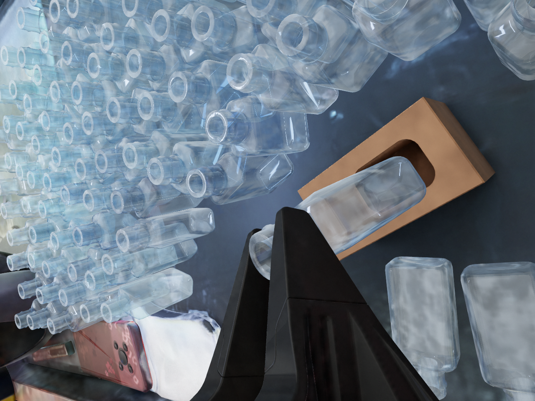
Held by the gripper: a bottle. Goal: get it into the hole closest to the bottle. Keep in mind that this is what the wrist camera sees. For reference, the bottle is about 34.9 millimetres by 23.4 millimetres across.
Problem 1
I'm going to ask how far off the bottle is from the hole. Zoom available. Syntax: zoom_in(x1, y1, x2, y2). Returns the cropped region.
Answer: zoom_in(180, 60, 470, 350)
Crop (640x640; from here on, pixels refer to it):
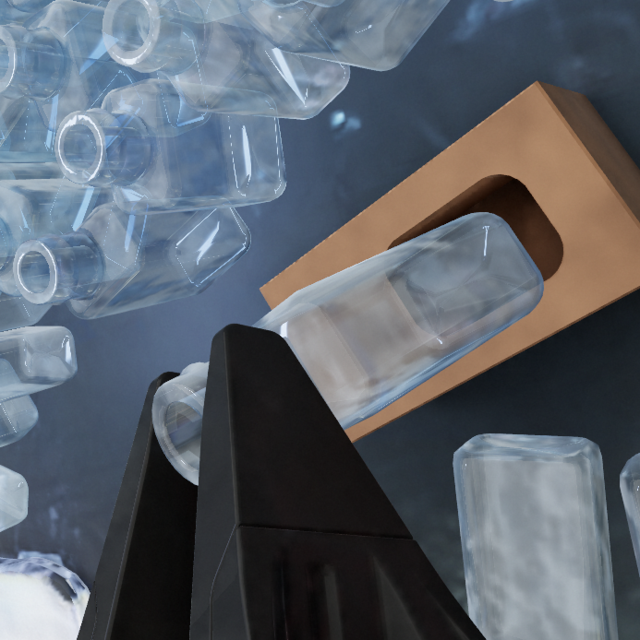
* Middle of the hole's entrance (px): [467, 258]
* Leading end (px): [465, 283]
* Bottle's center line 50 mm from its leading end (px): [317, 365]
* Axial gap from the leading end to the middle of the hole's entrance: 7.1 mm
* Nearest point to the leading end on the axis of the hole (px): [457, 261]
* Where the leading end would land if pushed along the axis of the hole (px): [475, 279]
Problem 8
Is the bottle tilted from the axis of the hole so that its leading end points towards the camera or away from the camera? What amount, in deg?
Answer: Towards, 15°
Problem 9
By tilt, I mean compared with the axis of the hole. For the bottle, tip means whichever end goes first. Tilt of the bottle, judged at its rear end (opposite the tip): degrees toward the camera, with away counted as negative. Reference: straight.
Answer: -15°
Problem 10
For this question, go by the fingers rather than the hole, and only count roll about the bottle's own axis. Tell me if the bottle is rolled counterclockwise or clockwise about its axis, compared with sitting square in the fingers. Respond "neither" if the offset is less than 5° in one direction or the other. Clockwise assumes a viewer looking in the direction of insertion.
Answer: neither
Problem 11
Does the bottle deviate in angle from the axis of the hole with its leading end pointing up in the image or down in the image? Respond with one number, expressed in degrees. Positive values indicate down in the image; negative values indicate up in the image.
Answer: -5
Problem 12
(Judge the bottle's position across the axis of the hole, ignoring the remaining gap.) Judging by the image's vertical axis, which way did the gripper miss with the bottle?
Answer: Down
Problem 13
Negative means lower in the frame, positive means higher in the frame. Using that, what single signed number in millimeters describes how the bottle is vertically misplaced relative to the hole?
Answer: -5.1 mm
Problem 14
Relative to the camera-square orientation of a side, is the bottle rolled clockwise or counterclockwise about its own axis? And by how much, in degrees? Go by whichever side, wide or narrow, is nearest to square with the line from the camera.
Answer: Counterclockwise, 2°
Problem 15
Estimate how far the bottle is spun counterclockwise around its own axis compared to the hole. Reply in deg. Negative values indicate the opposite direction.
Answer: -1
